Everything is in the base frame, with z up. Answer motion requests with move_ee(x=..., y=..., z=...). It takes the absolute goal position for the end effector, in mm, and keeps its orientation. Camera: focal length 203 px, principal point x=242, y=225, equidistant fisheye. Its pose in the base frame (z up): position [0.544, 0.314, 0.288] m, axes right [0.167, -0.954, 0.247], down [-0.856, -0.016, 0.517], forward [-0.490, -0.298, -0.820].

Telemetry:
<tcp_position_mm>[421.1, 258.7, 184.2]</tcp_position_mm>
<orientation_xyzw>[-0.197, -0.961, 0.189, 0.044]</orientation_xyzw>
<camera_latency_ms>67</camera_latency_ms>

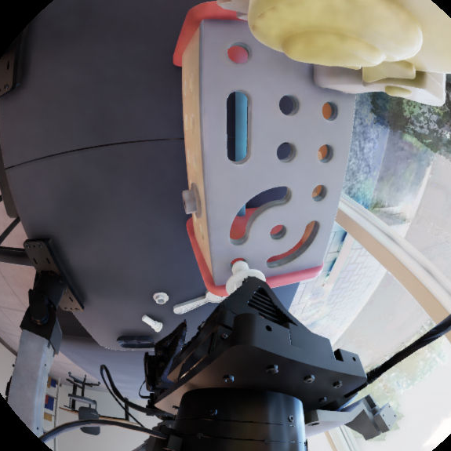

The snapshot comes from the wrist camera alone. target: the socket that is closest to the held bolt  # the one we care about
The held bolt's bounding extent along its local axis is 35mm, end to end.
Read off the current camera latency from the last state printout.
67 ms

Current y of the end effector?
258.7 mm

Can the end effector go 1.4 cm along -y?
move_ee(x=421.1, y=244.7, z=184.2)
